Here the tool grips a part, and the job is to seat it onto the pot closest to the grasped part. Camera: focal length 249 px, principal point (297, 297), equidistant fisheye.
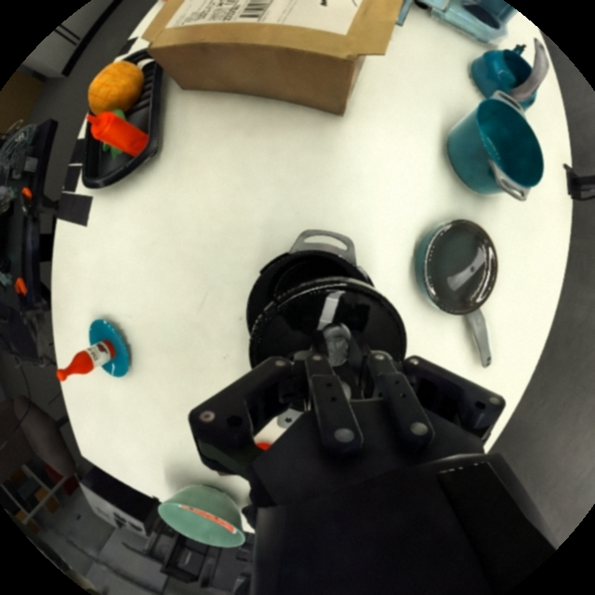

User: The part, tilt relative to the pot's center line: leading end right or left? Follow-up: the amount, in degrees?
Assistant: 0°

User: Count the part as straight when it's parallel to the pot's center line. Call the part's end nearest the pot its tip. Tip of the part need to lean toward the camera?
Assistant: No

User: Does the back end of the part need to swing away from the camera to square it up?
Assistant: No

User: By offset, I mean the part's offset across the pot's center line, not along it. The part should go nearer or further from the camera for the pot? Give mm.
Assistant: Nearer, 23.6 mm.

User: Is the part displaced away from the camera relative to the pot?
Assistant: Yes

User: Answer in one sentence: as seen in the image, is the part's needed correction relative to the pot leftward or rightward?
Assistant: Its needed correction is leftward.

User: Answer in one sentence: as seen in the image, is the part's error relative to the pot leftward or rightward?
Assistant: Its error is rightward.
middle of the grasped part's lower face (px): (328, 351)
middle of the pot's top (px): (312, 318)
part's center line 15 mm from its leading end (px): (330, 362)
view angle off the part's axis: 34°
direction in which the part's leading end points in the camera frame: [0.01, -0.35, 0.94]

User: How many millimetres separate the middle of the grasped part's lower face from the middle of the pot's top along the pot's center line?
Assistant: Can't tell exactly at this size: roughly 14 to 36 mm. A closer look would help.
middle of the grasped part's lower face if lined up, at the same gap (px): (312, 325)
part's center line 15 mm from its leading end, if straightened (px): (330, 359)
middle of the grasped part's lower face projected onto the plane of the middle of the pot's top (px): (327, 342)
